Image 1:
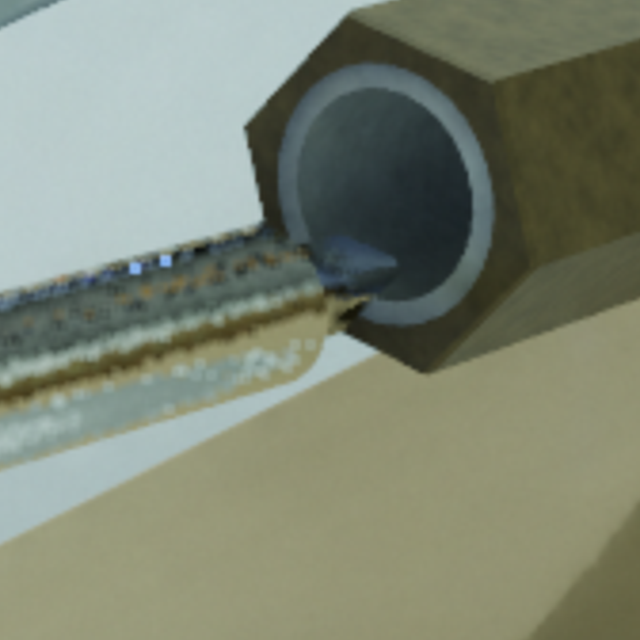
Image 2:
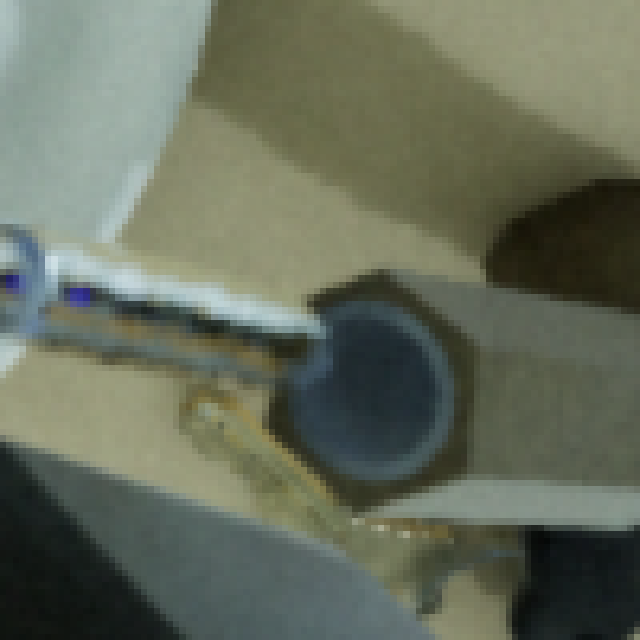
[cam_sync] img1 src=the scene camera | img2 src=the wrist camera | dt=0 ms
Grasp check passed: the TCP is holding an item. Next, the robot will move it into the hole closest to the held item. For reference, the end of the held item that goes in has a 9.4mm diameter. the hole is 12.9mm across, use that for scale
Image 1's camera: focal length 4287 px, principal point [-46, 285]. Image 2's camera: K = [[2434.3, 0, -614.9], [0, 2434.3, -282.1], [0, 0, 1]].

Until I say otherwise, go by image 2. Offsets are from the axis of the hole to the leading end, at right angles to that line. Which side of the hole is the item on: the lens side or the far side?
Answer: the far side
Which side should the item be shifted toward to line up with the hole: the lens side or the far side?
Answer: the lens side
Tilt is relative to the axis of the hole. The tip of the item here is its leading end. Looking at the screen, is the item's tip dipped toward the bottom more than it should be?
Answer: Yes
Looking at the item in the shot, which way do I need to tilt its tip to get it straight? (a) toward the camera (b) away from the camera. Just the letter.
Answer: a
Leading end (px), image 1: [395, 268]
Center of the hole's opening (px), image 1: [383, 194]
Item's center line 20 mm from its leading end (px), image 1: [165, 333]
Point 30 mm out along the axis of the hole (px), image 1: [53, 296]
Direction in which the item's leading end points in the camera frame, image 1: [0.72, -0.19, 0.67]
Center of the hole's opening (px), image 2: [368, 389]
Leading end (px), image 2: [329, 356]
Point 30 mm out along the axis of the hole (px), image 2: [194, 369]
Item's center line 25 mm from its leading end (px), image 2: [201, 326]
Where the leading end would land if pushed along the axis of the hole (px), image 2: [331, 356]
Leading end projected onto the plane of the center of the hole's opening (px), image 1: [398, 267]
